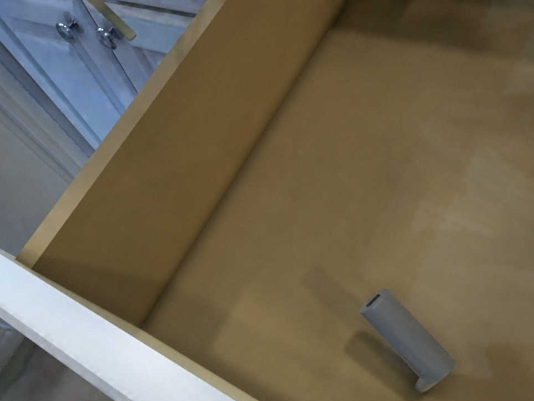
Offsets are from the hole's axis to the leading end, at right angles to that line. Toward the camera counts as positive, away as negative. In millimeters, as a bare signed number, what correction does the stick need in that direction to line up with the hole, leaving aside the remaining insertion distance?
4.7
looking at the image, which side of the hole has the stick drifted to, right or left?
right
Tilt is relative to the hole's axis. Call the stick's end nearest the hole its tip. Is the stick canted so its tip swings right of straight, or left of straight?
Right
